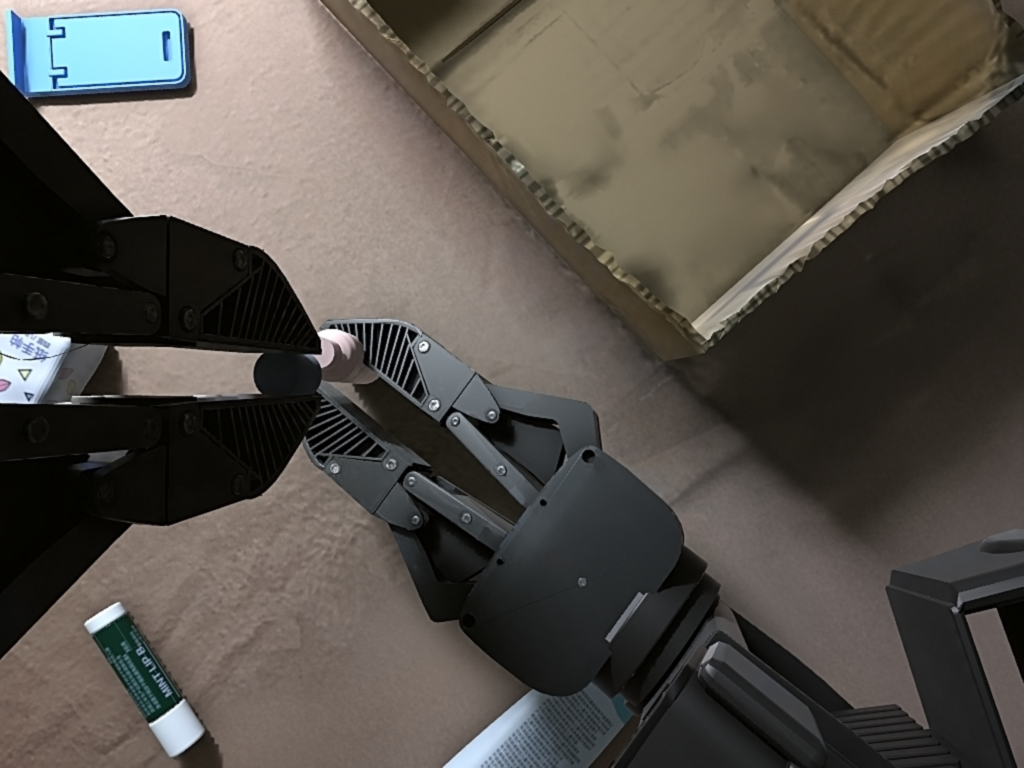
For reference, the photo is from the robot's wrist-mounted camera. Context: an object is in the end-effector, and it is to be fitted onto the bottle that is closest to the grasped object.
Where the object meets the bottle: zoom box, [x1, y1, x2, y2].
[250, 300, 380, 430]
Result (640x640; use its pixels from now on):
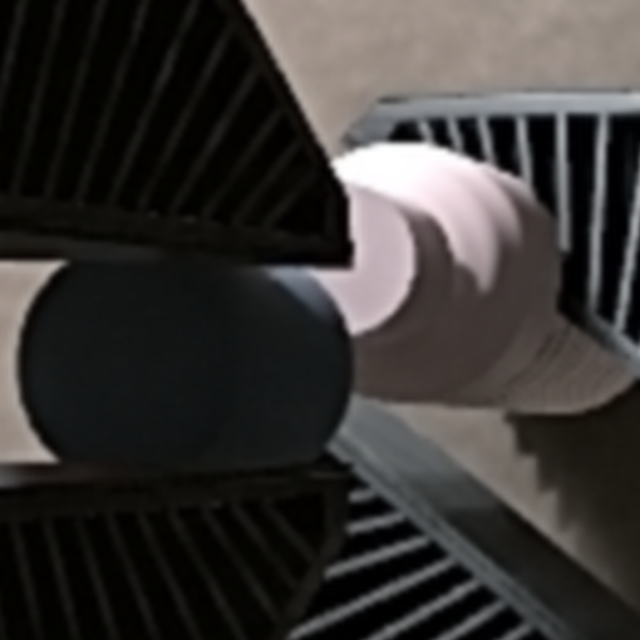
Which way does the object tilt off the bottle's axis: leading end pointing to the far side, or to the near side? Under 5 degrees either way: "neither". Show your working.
If it were straight, the object would be seen about 18° from end-on
It's seen about 33° from end-on
Its back end leans 33 - 18 = 15° to the far side, so its leading end points to the near side
Final answer: Near side
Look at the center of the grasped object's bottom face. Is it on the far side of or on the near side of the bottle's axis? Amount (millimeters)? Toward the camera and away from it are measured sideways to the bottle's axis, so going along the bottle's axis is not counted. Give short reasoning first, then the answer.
Leading end at [258, 369], bottle at [337, 259]
Gap along the axis ≈ 27.2 mm
Pushed straight on, it lands at [379, 379]
Its miss has a component of 58.8 px to the near side
Scale that way ≈ 13.48 px/mm
Offset = 58.8 / 13.48 = 4.4 mm
Final answer: Near side, 4.4 mm
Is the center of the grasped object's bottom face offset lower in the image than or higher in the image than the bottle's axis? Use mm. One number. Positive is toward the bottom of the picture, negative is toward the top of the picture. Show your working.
Leading end at [258, 369], bottle at [337, 259]
Gap along the axis ≈ 27.2 mm
Pushed straight on, it lands at [379, 379]
Its miss has a component of 112.8 px toward the bottom of the picture
Scale that way ≈ 13.48 px/mm
Offset = 112.8 / 13.48 = 8.4 mm
Final answer: +8.4
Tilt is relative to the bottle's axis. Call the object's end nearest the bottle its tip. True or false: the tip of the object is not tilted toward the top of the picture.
False
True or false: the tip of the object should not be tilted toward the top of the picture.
True
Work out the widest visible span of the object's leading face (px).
231 px
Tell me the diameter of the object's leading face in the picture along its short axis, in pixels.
203 px
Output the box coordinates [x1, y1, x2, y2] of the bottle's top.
[260, 181, 415, 335]
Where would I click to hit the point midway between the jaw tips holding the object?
[162, 365]
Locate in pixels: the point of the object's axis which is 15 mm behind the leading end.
[116, 364]
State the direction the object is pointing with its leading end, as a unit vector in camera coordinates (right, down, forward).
[0.25, 0.01, 0.97]
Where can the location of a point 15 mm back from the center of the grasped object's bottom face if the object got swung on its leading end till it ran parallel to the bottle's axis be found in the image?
[176, 362]
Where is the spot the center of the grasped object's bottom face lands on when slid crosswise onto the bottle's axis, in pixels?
[210, 233]
